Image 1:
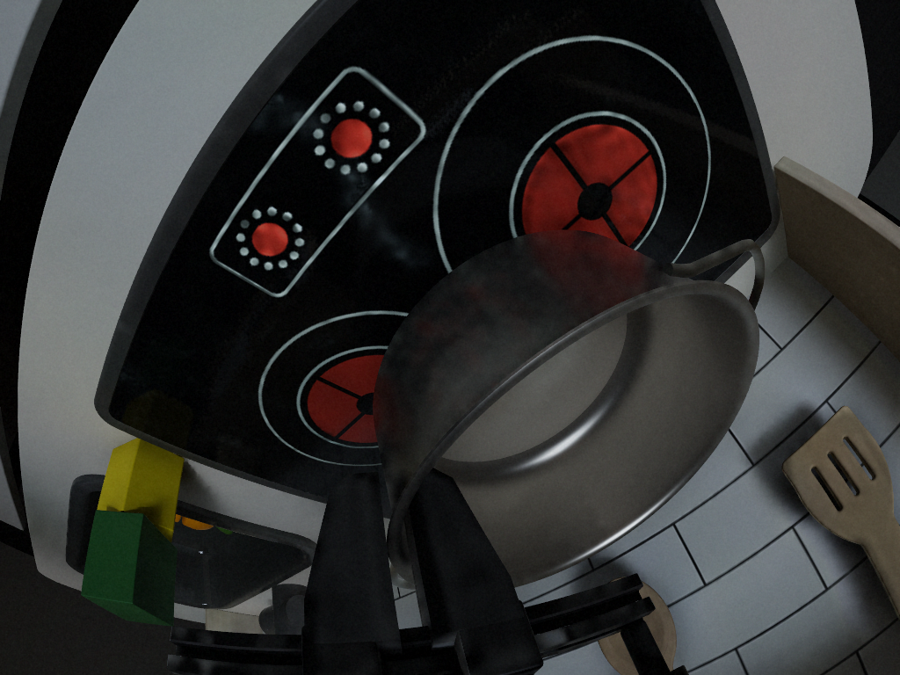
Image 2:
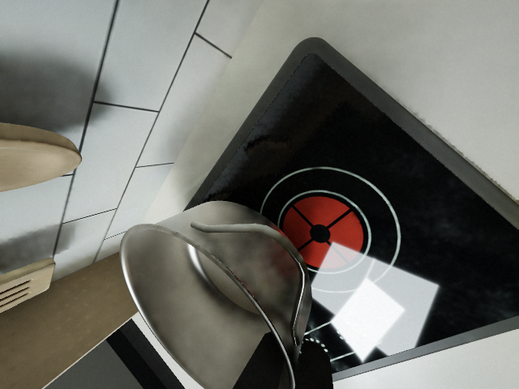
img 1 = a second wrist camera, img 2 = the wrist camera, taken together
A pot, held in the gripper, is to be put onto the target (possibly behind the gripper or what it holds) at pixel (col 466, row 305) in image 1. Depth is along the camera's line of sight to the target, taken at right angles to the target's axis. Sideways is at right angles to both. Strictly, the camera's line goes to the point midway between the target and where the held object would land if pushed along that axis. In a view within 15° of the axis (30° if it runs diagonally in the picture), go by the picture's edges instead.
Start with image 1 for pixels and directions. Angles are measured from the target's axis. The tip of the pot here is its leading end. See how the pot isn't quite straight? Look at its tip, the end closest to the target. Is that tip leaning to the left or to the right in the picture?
Left
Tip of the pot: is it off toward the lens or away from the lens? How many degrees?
Away from the lens, 3°
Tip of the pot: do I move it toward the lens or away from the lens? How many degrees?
Toward the lens, 3°
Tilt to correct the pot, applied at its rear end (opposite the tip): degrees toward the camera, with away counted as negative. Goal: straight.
-3°
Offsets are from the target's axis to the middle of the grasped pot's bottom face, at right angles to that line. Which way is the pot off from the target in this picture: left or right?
right
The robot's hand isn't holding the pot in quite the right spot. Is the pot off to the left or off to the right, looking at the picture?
It's off to the right.
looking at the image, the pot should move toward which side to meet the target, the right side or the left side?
the left side
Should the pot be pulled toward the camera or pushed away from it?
pulled
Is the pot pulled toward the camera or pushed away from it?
pushed
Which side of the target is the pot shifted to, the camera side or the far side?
The far side, 24.2 mm.
